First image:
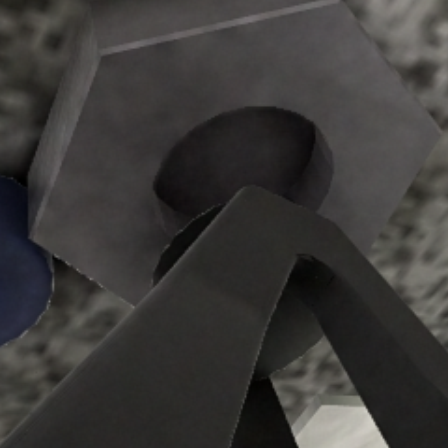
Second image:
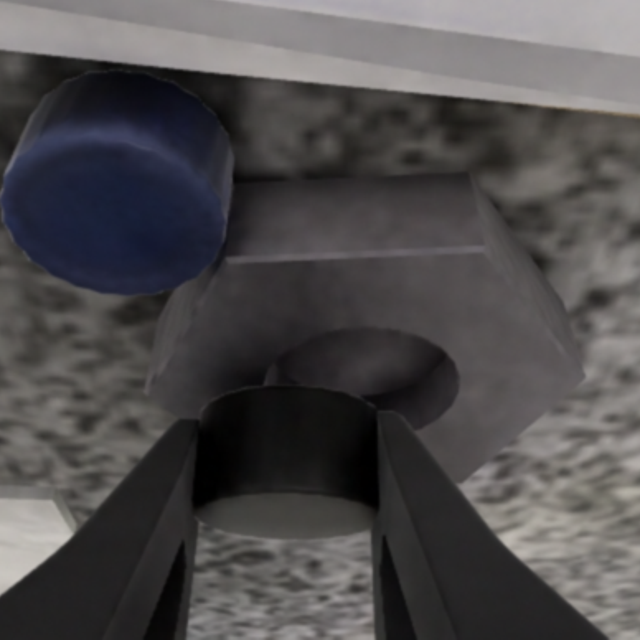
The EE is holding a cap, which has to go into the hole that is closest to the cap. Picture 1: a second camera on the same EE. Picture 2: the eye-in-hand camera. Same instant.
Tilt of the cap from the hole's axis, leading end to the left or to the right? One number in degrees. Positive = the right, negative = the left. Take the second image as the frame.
1
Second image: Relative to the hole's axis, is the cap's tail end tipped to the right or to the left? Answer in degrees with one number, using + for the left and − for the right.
1
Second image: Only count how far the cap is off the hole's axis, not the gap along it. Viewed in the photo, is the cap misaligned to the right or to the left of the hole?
Left
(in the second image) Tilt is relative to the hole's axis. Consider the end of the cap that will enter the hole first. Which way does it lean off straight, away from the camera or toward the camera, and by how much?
Toward the camera, 13°
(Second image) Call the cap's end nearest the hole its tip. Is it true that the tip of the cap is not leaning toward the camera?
No
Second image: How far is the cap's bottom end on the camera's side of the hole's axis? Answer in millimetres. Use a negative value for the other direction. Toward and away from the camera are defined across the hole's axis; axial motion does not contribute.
-1.3
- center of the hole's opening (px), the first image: (245, 185)
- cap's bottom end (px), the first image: (229, 254)
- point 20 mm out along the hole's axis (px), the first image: (287, 294)
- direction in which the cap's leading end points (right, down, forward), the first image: [-0.42, -0.57, 0.71]
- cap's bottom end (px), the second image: (290, 416)
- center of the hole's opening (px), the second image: (361, 388)
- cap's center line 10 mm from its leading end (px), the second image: (288, 493)
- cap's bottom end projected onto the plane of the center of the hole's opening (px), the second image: (291, 394)
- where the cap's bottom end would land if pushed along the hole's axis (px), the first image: (224, 237)
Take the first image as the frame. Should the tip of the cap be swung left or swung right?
It should be swung right.
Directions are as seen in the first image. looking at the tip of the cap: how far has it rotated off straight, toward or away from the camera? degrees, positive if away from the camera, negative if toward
-9°
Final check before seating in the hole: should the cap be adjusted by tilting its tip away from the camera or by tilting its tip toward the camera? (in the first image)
It should be adjusted by tilting its tip 9° away from the camera.
